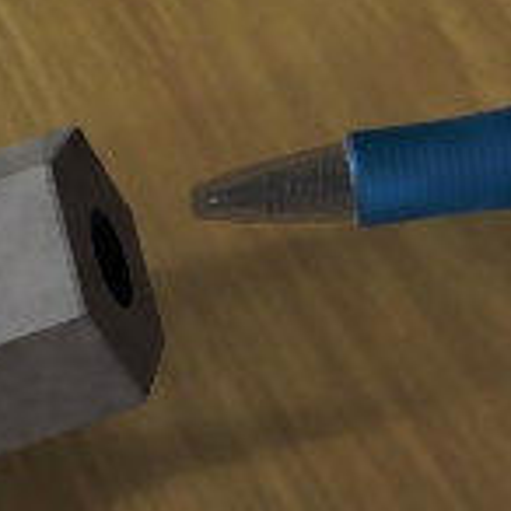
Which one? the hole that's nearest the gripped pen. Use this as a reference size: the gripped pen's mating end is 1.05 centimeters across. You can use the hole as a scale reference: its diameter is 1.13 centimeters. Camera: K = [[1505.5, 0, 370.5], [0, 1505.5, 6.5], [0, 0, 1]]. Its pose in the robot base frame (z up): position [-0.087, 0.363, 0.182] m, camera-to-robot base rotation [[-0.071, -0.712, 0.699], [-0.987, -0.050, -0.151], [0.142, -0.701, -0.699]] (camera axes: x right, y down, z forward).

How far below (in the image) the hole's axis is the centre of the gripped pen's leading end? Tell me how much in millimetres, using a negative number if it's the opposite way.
-2.7
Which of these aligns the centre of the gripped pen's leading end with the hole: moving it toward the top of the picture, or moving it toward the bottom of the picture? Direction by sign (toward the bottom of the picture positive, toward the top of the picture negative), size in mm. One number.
2.7
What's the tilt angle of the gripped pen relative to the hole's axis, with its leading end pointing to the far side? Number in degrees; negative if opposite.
-9.7
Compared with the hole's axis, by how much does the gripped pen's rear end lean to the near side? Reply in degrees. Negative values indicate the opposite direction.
-9.7
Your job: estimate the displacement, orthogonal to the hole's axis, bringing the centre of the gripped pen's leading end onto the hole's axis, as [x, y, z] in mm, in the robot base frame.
[0.6, -1.9, -4.5]
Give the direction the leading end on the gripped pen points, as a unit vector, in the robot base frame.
[-0.09, 0.98, -0.15]
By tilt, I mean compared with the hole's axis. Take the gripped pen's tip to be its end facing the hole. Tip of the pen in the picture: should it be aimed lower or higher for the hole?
lower
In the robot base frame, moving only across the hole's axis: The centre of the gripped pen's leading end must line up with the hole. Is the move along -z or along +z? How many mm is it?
-z, 4.5 mm
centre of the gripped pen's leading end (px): (190, 202)
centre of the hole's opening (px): (111, 257)
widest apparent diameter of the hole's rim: 106 px
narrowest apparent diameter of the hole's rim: 28 px
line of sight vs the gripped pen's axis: 88.1 degrees
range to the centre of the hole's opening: 16.5 cm
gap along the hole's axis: 10.8 mm
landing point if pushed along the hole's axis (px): (93, 237)
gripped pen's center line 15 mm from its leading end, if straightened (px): (326, 154)
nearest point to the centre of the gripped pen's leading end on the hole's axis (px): (206, 224)
